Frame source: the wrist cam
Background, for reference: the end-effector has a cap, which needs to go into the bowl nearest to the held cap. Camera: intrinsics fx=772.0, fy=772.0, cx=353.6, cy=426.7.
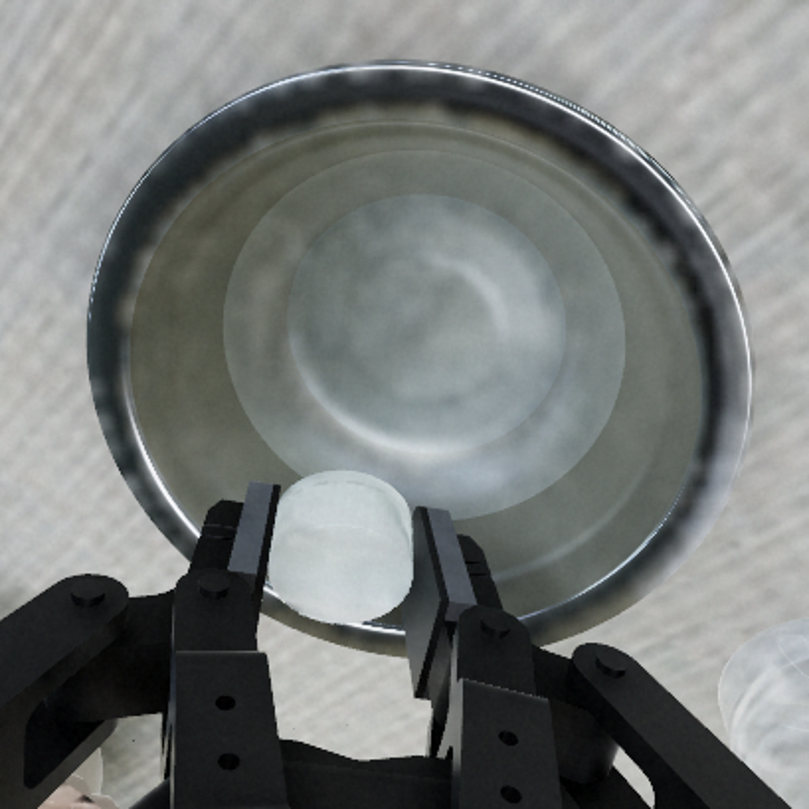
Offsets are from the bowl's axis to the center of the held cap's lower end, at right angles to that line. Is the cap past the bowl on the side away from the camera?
Yes
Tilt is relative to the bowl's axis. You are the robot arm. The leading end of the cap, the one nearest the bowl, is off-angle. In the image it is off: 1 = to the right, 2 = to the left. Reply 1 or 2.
2
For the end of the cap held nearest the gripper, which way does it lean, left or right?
right
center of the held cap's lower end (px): (342, 523)
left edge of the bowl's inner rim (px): (115, 333)
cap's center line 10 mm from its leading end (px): (340, 556)
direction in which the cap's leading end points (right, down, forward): [0.03, -0.60, 0.80]
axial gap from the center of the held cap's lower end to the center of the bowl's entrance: 3.4 mm
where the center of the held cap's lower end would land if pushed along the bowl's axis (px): (345, 514)
